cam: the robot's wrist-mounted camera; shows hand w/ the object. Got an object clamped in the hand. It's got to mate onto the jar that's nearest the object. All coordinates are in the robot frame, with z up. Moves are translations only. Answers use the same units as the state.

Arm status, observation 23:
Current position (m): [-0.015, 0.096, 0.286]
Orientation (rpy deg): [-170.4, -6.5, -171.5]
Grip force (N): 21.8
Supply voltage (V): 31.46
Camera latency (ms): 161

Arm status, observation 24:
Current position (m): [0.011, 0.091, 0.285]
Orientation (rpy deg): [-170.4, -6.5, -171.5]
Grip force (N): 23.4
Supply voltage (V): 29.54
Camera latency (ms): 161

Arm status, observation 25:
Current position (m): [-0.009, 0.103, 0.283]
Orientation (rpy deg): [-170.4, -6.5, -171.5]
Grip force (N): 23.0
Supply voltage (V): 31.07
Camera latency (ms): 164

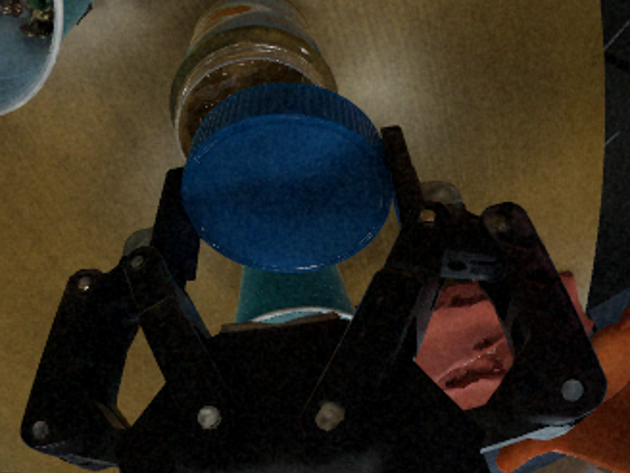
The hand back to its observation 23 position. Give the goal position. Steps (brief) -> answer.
Now at [-0.009, 0.103, 0.283]
Move by [-0.006, -0.007, 0.003]
x: -0.009 - 0.006 = -0.015
y: 0.103 - 0.007 = 0.096
z: 0.283 + 0.003 = 0.286
So: [-0.015, 0.096, 0.286]
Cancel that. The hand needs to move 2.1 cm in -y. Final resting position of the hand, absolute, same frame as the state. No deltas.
[-0.009, 0.082, 0.283]
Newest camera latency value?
164 ms
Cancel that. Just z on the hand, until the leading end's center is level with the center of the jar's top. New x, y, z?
[-0.009, 0.103, 0.265]
